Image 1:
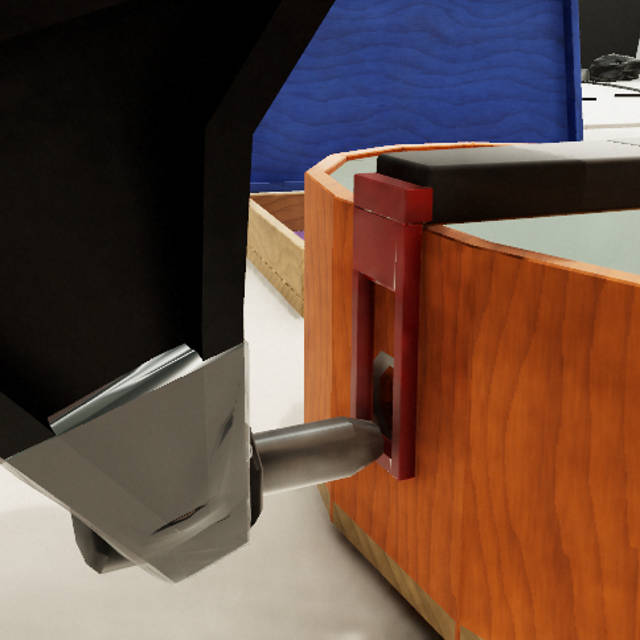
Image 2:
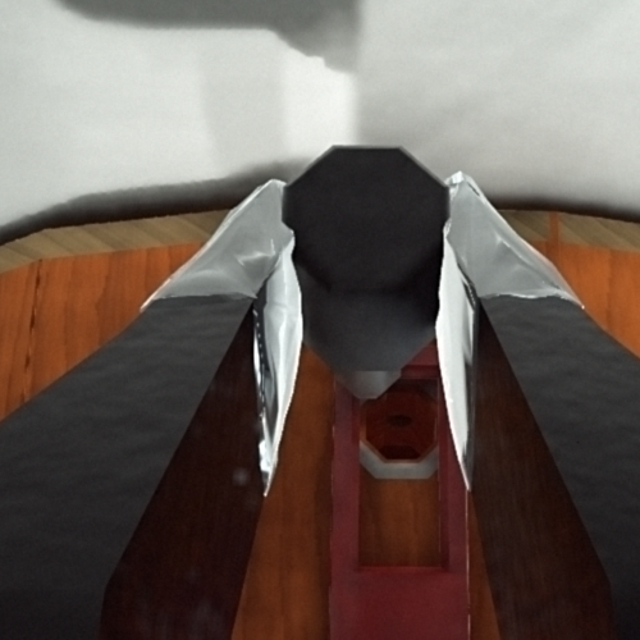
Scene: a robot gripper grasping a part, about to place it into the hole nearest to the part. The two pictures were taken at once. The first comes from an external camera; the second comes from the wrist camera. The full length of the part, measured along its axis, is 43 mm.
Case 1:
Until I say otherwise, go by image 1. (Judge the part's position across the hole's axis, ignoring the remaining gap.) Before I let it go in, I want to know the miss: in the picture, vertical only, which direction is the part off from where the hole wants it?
Down

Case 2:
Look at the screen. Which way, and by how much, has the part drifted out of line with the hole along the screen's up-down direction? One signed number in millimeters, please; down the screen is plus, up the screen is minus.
+11.1 mm

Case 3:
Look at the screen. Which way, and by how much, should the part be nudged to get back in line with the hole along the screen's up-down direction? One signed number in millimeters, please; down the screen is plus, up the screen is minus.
-11.1 mm
